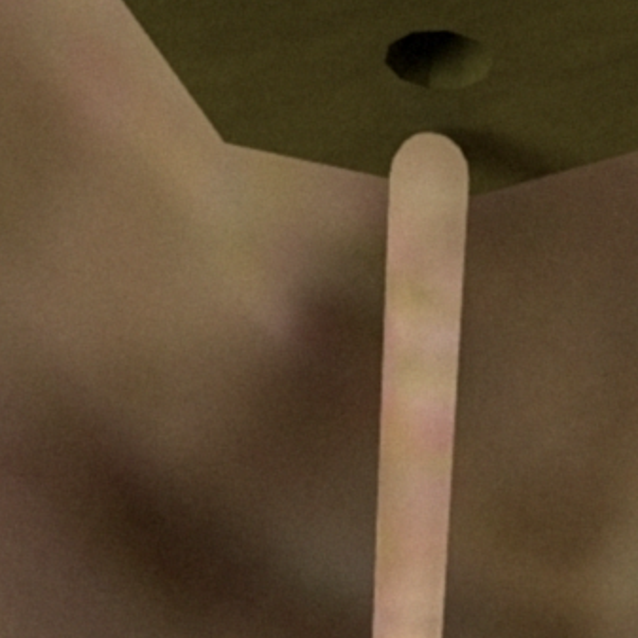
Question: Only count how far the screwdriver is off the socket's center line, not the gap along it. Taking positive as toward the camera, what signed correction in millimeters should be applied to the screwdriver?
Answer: +5.6 mm
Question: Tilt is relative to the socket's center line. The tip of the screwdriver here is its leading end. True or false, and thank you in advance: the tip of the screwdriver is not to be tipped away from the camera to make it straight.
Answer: False
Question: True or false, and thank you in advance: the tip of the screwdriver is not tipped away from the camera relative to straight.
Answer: True
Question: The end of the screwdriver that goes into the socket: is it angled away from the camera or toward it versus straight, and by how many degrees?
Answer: Toward the camera, 14°
